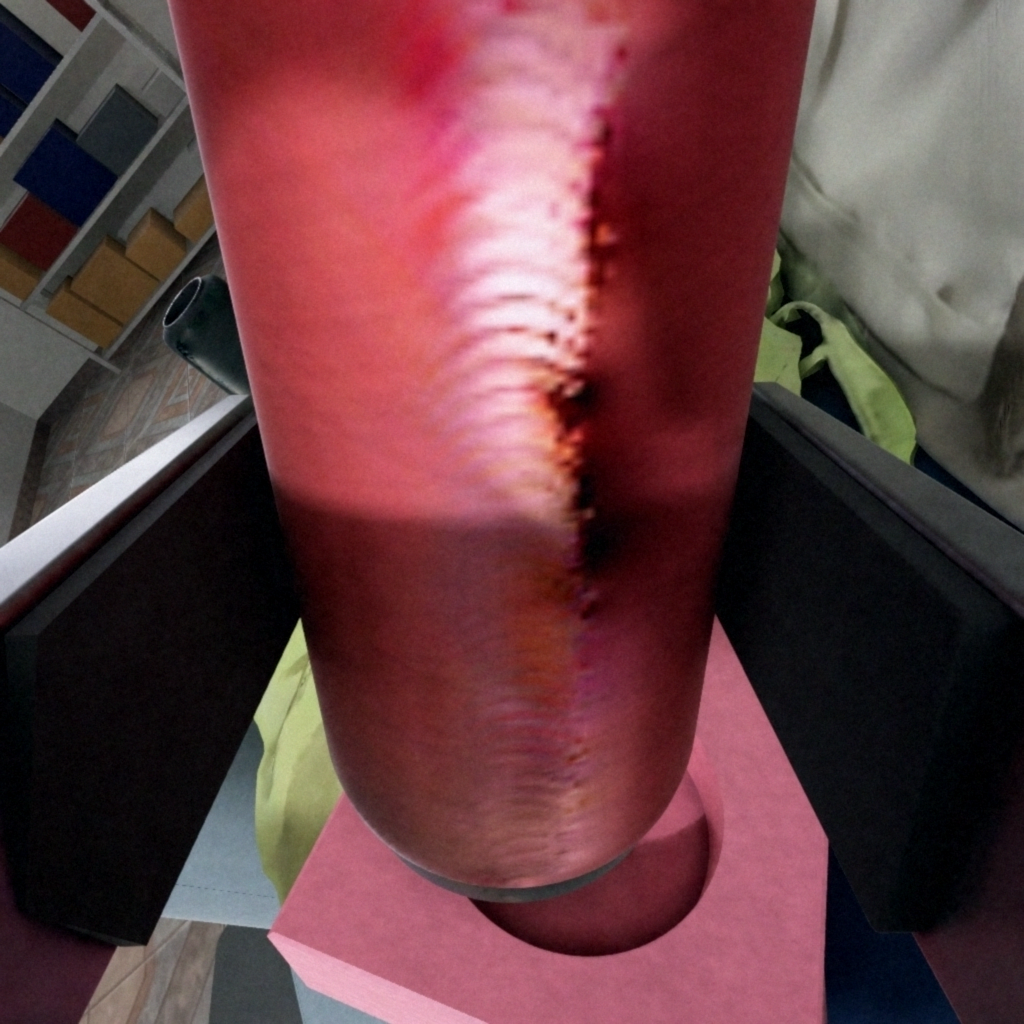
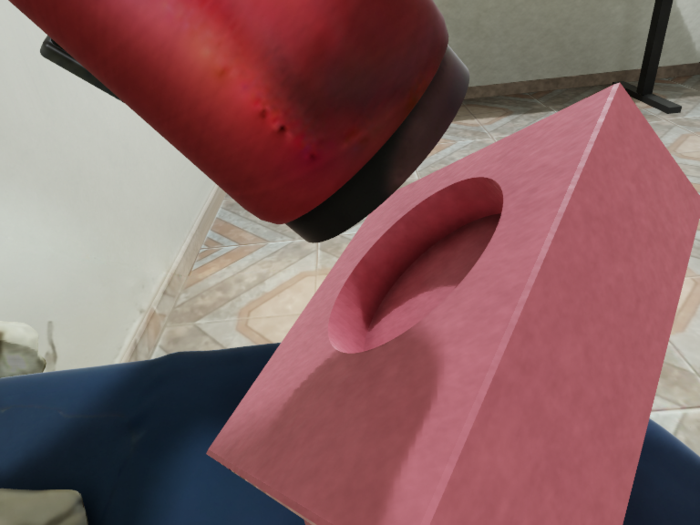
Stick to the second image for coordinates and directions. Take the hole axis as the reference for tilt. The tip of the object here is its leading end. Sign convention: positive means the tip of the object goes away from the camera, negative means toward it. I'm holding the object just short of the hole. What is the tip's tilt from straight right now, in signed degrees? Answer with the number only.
5.3
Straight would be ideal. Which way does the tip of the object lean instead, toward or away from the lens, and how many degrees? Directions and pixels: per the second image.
Away from the lens, 5.3°
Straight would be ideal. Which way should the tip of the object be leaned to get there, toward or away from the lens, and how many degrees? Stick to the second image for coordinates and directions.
Toward the lens, 5.3°
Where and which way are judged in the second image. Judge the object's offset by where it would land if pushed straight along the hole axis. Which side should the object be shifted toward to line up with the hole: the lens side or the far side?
the far side
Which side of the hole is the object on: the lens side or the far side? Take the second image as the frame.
the lens side
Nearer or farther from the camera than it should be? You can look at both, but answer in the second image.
nearer
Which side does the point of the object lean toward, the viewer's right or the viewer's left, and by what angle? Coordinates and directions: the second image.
The viewer's right, 2.1°
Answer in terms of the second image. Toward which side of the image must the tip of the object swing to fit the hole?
Left
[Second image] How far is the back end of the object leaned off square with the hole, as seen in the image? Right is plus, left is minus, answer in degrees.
-2.1°
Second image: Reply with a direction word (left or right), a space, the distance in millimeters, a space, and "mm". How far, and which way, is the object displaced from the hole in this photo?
right 12.9 mm
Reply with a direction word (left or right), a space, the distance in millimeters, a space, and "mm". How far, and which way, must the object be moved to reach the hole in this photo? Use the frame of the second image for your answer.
left 12.9 mm
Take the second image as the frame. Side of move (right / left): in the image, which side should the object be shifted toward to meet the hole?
Left
